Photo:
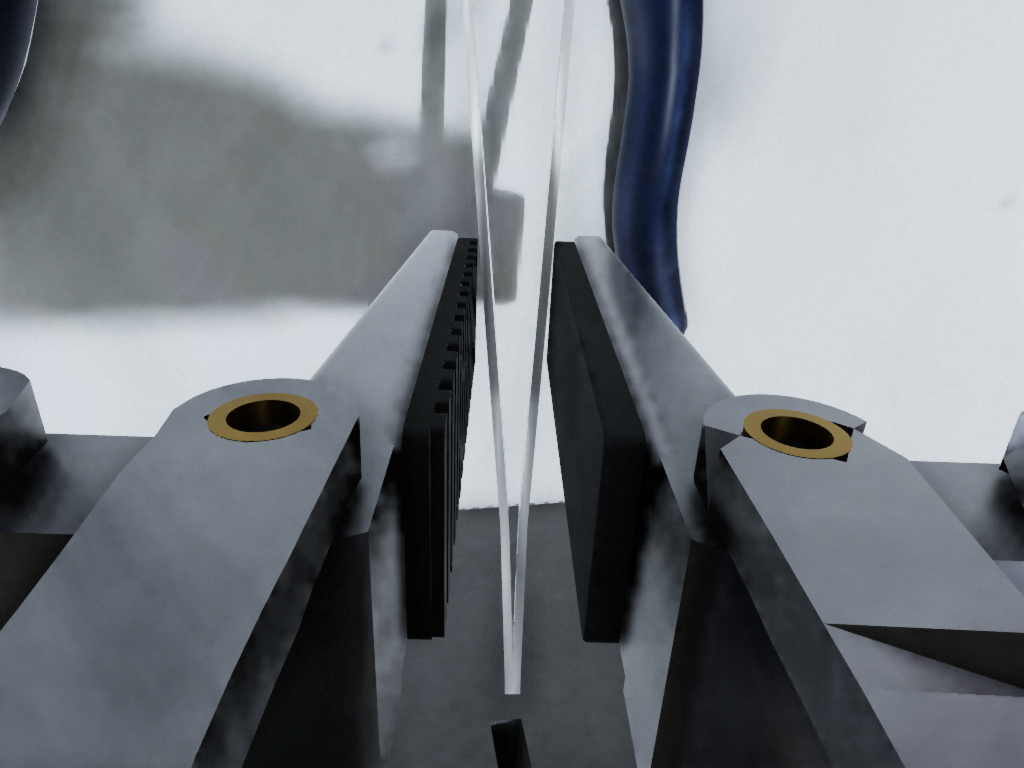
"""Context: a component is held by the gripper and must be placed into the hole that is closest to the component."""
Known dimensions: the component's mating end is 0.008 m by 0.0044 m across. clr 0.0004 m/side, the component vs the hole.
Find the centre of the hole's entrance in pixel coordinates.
(510, 744)

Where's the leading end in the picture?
(512, 683)

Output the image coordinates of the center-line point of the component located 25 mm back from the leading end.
(513, 545)

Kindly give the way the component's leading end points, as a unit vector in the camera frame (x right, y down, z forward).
[-0.01, 0.99, 0.17]

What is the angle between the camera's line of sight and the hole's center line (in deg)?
33

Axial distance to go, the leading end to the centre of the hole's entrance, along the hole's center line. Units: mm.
3 mm

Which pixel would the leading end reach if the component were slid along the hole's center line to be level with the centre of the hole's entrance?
(511, 695)

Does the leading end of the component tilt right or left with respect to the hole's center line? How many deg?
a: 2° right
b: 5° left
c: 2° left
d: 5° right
d

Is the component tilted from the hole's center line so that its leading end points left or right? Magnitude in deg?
5° right

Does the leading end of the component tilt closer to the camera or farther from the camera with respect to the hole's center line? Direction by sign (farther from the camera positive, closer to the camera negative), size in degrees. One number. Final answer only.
-20

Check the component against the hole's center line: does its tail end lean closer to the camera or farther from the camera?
Farther

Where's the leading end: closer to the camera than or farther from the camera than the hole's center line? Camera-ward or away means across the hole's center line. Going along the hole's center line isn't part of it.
Farther

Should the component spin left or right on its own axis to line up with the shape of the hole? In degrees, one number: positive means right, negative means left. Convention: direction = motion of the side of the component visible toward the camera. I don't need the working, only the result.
+12

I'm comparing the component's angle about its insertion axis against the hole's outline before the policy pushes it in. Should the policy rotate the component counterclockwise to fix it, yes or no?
Yes.
